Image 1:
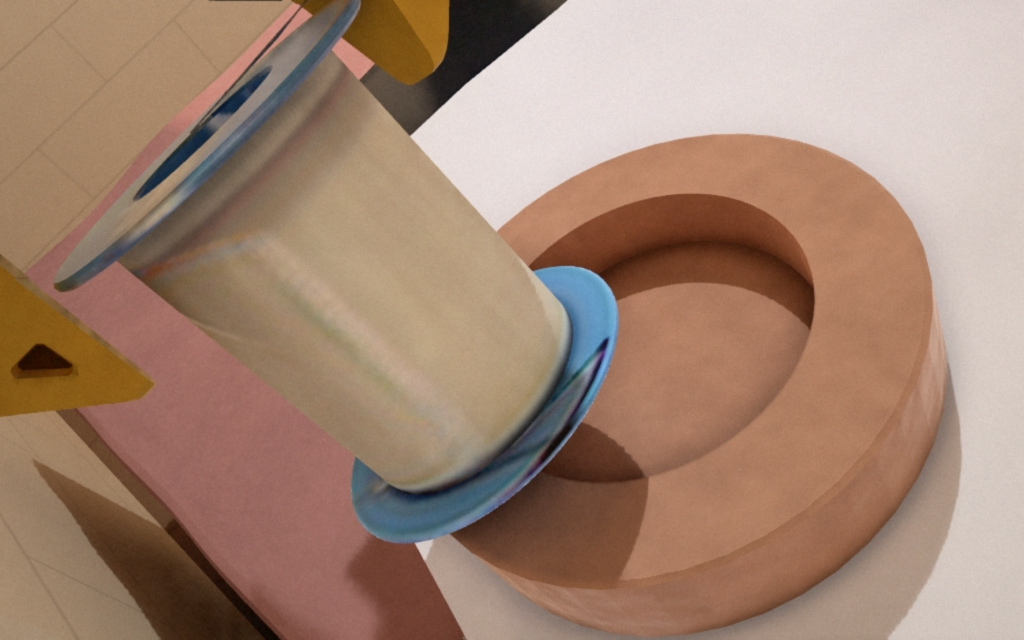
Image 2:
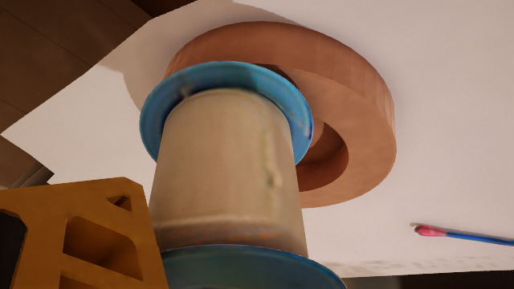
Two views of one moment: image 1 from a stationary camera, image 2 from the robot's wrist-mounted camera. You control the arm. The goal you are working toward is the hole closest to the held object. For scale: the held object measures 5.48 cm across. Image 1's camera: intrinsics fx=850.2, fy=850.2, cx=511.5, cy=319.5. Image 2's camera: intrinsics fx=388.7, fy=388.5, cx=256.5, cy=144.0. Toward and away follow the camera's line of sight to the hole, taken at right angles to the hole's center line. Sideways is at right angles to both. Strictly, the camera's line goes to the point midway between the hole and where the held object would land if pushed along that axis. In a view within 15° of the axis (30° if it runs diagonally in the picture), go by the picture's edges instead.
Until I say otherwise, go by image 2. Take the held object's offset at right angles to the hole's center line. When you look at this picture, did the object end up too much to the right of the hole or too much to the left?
left
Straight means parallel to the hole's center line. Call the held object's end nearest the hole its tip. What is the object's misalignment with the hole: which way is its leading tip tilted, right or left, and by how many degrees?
Left, 10 degrees
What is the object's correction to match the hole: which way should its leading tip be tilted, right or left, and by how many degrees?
Right, 10 degrees
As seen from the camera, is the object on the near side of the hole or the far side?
near
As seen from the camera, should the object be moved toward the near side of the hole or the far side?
far
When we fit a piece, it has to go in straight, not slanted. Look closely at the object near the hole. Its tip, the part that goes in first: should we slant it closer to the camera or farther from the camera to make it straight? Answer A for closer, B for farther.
A
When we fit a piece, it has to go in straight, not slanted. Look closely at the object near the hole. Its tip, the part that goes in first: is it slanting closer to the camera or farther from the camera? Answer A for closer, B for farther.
B
